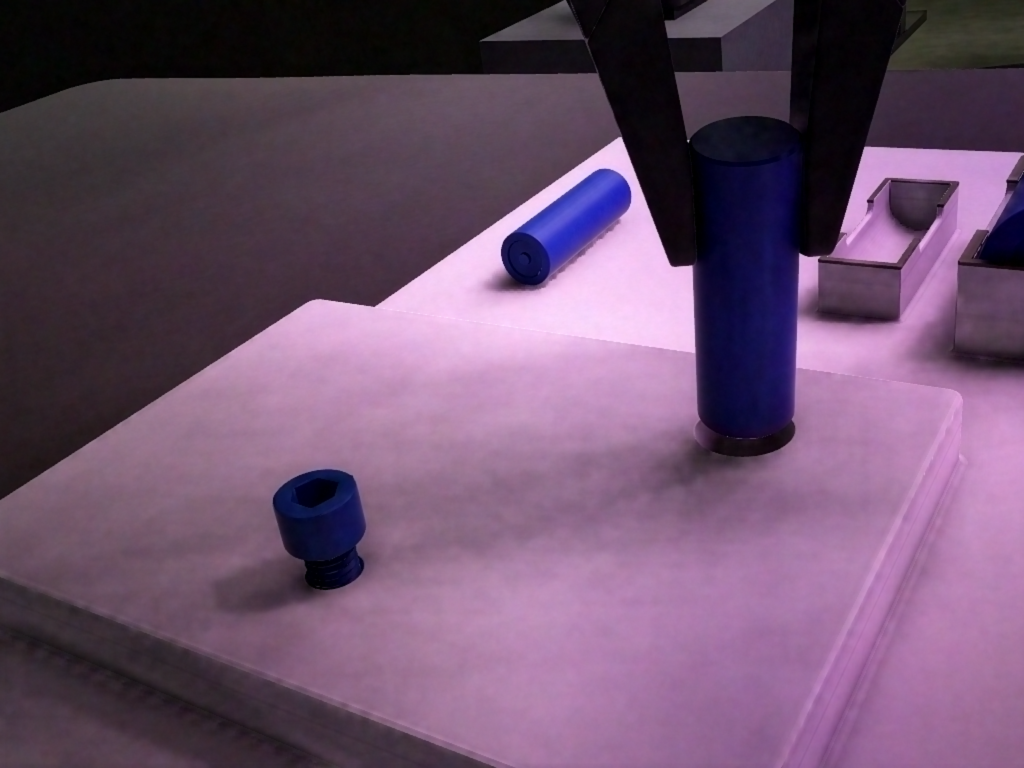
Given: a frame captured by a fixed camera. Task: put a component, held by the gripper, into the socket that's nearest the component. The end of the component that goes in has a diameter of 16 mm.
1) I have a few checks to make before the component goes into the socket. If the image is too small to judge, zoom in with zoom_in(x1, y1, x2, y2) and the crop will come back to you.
zoom_in(370, 50, 960, 640)
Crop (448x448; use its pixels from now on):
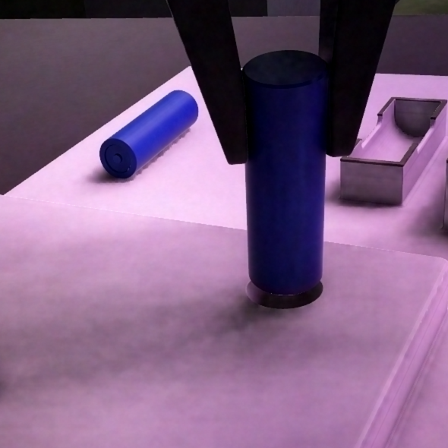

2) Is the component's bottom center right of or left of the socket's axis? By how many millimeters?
0 mm

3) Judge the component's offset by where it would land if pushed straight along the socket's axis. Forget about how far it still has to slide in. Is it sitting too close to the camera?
Yes

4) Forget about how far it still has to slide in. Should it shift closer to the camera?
No

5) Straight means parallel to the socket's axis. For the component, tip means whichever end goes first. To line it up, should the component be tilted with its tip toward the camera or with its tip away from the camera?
Tilt it 8° with its tip toward the camera.

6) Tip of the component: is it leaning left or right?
Left.

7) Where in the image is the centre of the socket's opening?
x=284, y=288

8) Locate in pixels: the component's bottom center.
x=285, y=273

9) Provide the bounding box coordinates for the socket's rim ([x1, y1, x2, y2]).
[246, 269, 322, 308]

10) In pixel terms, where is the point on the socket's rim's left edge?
x=246, y=289

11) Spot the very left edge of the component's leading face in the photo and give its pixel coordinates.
x=248, y=274

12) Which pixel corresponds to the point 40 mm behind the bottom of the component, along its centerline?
x=284, y=111

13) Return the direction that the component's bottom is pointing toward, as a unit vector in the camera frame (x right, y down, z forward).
[0.13, 0.80, 0.59]

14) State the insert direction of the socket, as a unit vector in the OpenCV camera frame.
[0.14, 0.87, 0.47]

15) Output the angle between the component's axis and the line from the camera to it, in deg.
52°

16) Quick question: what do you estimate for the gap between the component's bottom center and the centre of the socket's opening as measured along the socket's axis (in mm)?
5 mm

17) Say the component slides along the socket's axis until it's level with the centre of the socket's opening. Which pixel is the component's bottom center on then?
x=286, y=293
